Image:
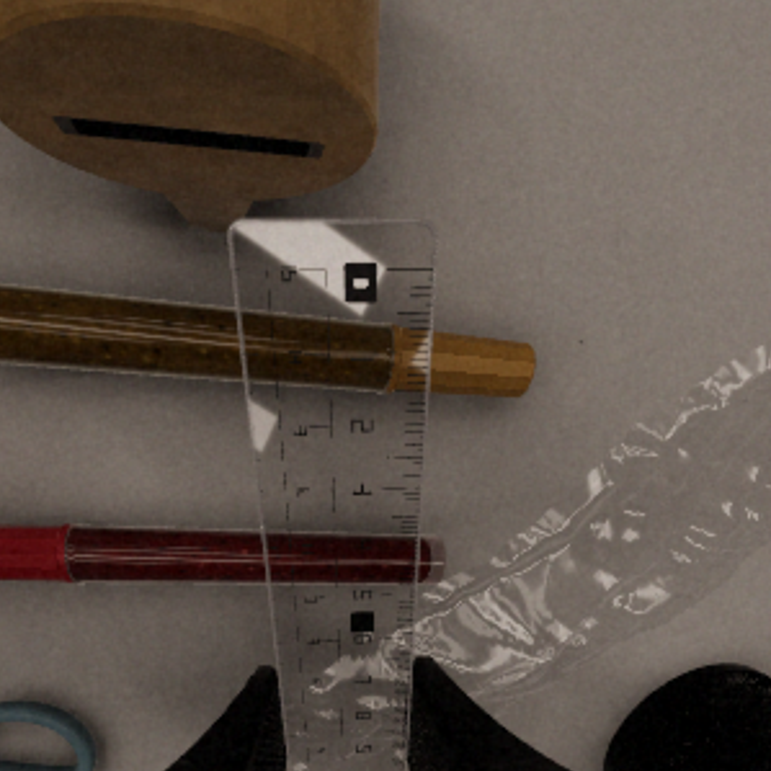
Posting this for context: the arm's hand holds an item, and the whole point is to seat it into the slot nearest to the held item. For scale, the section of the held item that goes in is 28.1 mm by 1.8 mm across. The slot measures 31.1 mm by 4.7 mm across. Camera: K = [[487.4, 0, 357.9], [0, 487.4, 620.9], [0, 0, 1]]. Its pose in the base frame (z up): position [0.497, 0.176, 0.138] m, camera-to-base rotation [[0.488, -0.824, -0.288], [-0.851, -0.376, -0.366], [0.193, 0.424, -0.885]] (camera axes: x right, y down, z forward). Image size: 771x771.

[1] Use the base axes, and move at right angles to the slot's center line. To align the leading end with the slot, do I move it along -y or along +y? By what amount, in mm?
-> +y, 15.0 mm
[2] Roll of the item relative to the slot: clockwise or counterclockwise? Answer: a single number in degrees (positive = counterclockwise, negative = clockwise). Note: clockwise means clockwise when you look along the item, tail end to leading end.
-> 7
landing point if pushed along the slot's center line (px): (332, 109)
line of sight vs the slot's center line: 71°
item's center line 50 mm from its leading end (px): (342, 566)
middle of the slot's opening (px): (196, 138)
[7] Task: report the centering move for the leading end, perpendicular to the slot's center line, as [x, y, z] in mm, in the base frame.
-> [-8.4, 15.0, -11.9]
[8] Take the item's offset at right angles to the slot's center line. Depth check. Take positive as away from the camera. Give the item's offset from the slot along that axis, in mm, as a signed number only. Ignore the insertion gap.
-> -11.2
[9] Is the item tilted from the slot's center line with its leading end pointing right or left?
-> left
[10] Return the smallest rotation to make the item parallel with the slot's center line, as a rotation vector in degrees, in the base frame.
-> [-2, 4, -2]
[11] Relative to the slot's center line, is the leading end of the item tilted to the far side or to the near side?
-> near side
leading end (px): (333, 219)
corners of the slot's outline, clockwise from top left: (67, 117), (310, 142), (307, 156), (79, 134)
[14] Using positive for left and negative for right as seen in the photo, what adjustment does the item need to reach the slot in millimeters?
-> +17.7 mm
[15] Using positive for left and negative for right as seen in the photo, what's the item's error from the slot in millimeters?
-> -17.7 mm
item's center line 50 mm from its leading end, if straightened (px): (336, 576)
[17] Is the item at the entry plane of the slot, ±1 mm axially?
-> no
